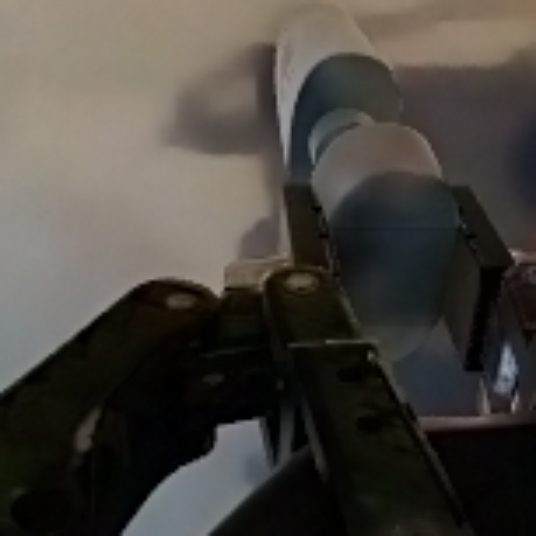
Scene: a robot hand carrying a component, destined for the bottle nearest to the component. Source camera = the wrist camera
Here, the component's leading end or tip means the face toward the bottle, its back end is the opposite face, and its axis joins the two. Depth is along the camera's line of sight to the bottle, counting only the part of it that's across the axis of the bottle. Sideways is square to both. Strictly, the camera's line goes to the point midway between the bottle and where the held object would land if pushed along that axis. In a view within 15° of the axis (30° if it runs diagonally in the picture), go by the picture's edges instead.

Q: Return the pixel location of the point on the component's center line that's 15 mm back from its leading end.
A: [381, 261]

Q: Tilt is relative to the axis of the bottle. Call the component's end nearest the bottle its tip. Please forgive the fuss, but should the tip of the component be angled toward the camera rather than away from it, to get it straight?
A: No

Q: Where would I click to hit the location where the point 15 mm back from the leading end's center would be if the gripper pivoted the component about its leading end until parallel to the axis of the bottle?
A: [379, 251]

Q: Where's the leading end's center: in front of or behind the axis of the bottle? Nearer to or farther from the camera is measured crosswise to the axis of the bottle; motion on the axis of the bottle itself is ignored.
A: behind

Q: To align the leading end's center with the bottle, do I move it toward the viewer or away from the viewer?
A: toward

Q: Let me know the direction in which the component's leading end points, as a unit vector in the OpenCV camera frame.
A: [0.02, -0.36, 0.93]

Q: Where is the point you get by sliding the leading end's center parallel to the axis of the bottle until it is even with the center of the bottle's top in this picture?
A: [357, 184]

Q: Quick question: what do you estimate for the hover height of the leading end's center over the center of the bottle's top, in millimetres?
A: 22.4

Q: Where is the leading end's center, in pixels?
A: [369, 221]

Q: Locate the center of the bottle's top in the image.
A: [352, 161]
